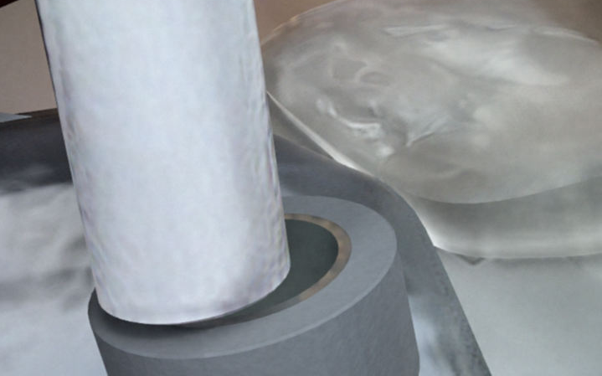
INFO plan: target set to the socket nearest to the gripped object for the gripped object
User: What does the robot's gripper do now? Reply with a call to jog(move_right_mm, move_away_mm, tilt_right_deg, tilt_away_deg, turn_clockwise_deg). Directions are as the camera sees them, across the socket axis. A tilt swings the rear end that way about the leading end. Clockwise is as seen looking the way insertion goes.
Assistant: jog(13.4, 7.6, -5, -3, 0)
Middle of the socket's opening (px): [241, 265]
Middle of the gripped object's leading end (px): [195, 280]
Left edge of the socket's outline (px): [144, 292]
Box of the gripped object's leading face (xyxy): [98, 241, 290, 327]
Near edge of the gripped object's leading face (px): [205, 323]
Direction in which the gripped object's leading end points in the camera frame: [0.12, 0.94, 0.33]
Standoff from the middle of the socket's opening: 3.1 mm
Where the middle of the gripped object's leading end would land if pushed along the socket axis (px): [198, 290]
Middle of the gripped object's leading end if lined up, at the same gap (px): [239, 255]
